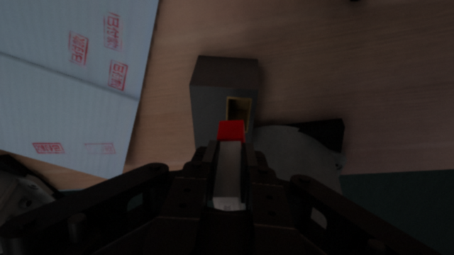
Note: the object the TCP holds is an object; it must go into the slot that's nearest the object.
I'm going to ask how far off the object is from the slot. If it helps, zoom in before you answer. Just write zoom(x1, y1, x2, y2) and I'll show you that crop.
zoom(110, 5, 360, 255)
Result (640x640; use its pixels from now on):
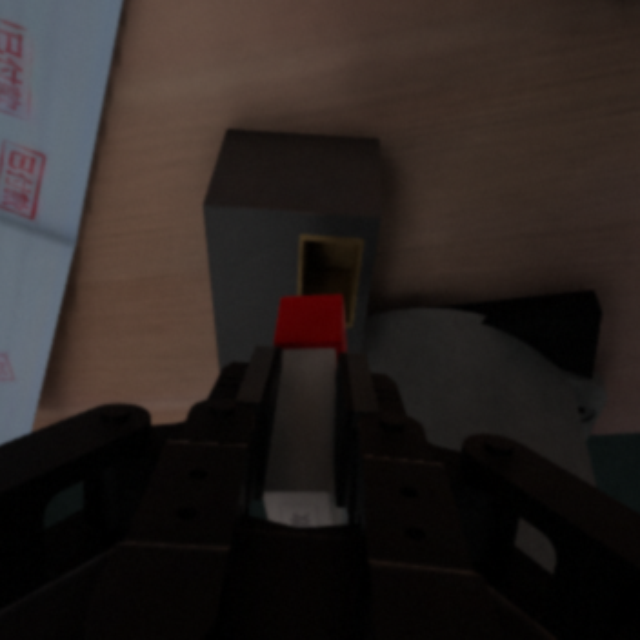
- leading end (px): (317, 343)
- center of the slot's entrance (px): (327, 284)
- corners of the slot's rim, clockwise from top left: (303, 240), (359, 244), (349, 322), (299, 319)
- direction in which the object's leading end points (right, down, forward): [0.07, -0.63, 0.78]
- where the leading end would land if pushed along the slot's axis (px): (323, 262)
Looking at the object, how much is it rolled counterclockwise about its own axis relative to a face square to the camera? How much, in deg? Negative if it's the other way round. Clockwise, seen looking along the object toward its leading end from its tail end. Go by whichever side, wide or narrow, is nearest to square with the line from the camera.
+8.0
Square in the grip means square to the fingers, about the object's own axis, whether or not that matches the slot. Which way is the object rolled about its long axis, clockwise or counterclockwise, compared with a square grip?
counterclockwise
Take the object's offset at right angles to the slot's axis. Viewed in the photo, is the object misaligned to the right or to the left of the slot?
Left
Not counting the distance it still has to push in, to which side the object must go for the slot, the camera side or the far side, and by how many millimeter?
To the far side, 10 mm.
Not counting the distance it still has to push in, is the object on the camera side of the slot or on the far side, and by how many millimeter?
On the camera side, 10 mm.
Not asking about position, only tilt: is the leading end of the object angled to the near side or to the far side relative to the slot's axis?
far side
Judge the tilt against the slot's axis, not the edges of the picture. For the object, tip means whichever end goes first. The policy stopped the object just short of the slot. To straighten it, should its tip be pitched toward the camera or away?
Its tip should be pitched toward the camera.
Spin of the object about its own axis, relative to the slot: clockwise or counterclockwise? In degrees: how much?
8.2° counterclockwise
